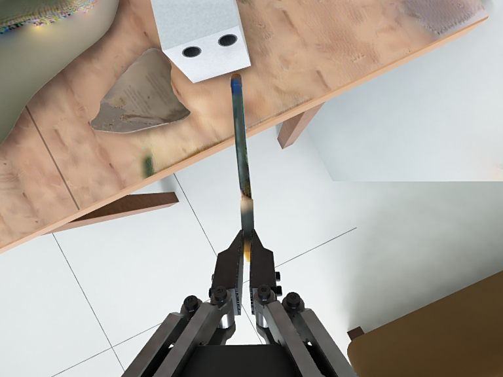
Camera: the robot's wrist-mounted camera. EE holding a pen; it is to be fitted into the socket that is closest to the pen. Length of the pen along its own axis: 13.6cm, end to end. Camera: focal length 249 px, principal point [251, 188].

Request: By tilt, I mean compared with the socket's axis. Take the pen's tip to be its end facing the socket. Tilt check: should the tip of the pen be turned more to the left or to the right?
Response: left

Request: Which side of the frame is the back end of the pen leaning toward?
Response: Left

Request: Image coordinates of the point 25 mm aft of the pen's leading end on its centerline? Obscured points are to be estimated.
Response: [238, 108]

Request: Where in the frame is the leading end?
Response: [235, 74]

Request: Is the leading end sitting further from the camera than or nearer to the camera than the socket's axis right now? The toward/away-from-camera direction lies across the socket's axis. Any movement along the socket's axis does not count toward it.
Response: further

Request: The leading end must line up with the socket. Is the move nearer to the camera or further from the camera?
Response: nearer

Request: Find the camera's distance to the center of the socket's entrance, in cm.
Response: 20.3 cm

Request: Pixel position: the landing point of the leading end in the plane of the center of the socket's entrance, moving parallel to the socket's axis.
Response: [229, 46]

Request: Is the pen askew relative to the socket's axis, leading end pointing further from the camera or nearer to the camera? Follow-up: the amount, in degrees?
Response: 2° further

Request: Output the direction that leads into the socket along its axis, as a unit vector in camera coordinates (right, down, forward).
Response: [-0.22, -0.97, 0.00]

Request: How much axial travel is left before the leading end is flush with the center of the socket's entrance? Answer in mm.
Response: 21.4 mm

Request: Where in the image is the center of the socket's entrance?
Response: [227, 40]

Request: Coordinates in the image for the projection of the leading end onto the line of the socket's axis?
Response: [234, 70]

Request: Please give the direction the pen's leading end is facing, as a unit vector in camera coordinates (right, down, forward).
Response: [-0.07, -1.00, 0.02]
